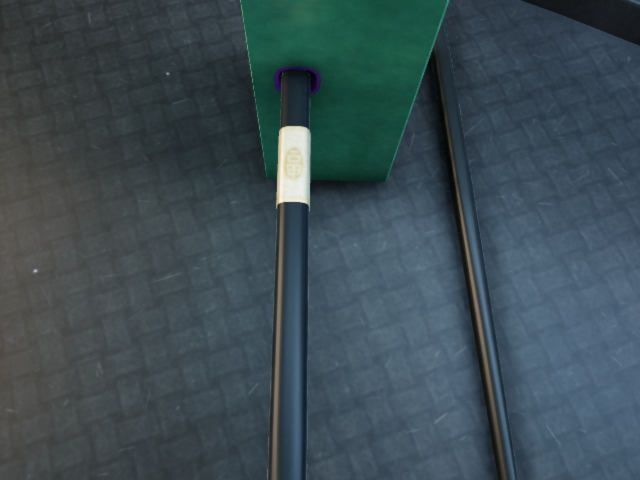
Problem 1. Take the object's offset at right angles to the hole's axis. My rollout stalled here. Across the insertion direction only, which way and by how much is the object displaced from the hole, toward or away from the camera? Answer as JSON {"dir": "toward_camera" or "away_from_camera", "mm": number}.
{"dir": "toward_camera", "mm": 3.3}

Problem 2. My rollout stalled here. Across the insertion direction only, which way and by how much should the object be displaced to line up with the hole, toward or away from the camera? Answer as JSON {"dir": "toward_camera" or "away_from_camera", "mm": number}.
{"dir": "away_from_camera", "mm": 3.3}

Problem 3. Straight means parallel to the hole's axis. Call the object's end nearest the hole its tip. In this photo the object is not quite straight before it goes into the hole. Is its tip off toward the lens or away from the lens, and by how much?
Away from the lens, 3°

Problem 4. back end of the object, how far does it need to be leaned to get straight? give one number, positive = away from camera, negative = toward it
+3°
